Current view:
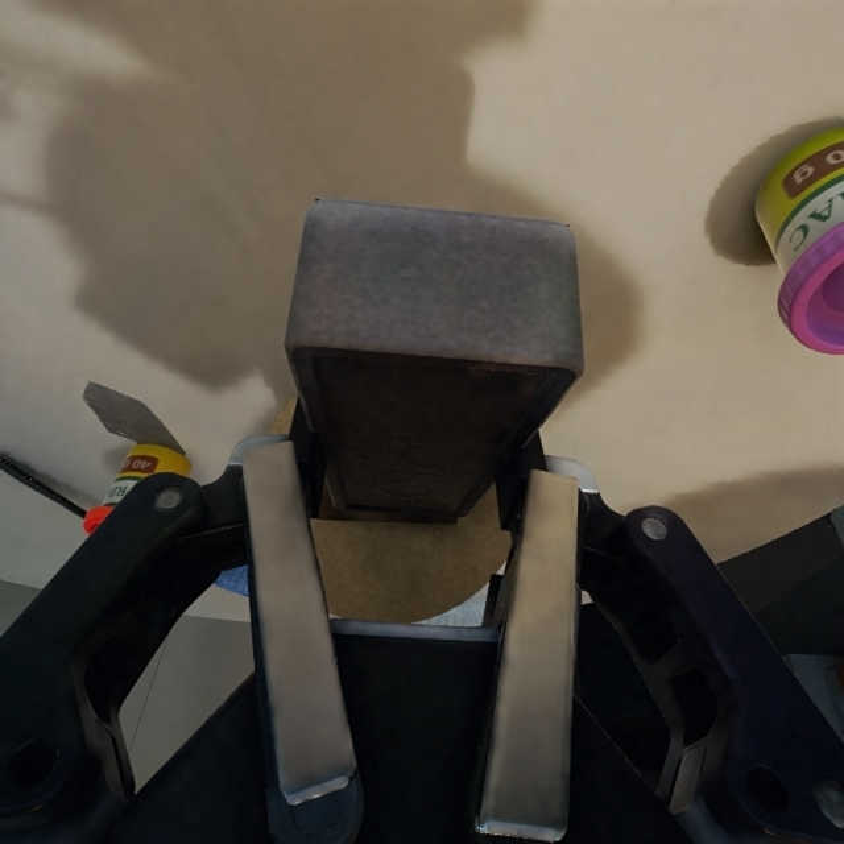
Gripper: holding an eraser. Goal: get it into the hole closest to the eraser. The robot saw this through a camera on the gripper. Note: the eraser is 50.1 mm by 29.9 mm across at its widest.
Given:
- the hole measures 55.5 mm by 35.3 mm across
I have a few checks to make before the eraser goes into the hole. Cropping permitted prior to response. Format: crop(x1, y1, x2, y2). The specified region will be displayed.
crop(140, 140, 630, 630)
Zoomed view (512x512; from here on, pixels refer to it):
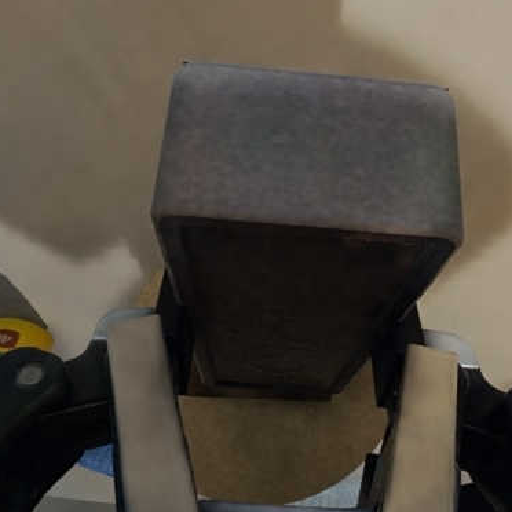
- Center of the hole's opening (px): [259, 351]
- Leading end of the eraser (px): [274, 351]
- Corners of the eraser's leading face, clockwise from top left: [215, 309], [338, 318], [336, 395], [206, 387]
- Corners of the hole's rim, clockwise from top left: [192, 305], [334, 308], [331, 401], [183, 396]
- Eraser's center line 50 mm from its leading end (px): [284, 304]
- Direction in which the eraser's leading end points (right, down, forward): [-0.09, 0.36, 0.93]
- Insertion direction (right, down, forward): [0.09, 0.30, 0.95]
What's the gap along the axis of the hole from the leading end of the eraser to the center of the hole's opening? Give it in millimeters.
Hard to tell when looking along the axis: about 0 to 19 mm. A side view would settle it.
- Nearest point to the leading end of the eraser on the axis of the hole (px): [257, 348]
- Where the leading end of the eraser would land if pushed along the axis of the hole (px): [276, 354]
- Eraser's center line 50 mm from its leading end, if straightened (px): [252, 315]
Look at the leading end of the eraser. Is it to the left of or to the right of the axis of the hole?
Right
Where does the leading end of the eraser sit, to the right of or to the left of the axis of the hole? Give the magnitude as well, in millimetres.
Right, 6.6 mm
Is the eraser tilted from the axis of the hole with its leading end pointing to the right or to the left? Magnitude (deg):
Left, 10 degrees
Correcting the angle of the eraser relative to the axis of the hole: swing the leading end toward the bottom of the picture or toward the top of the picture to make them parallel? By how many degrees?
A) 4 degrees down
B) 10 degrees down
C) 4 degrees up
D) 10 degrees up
C
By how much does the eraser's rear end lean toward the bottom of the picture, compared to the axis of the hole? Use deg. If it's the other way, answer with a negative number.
-4
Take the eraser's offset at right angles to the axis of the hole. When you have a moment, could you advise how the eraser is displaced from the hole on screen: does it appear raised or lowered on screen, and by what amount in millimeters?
Lowered, 1.2 mm
